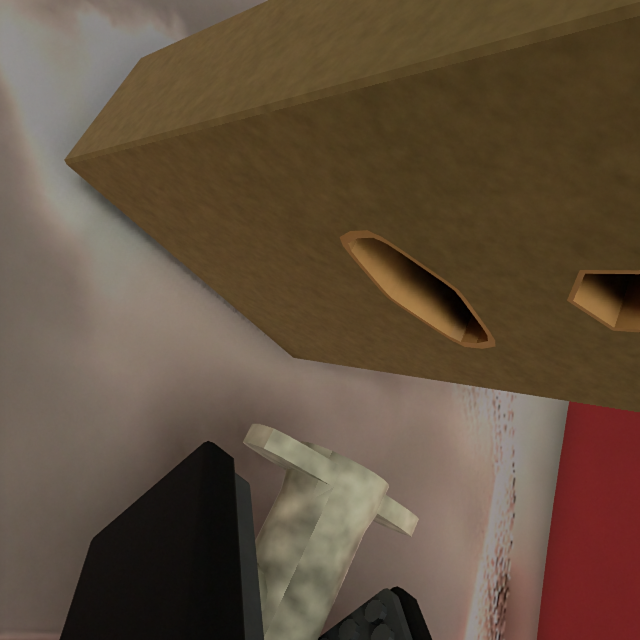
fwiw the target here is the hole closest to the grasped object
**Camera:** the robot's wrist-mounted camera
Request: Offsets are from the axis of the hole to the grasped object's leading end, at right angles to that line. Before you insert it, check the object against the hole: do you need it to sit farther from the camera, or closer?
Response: Farther

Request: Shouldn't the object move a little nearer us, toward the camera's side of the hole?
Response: No
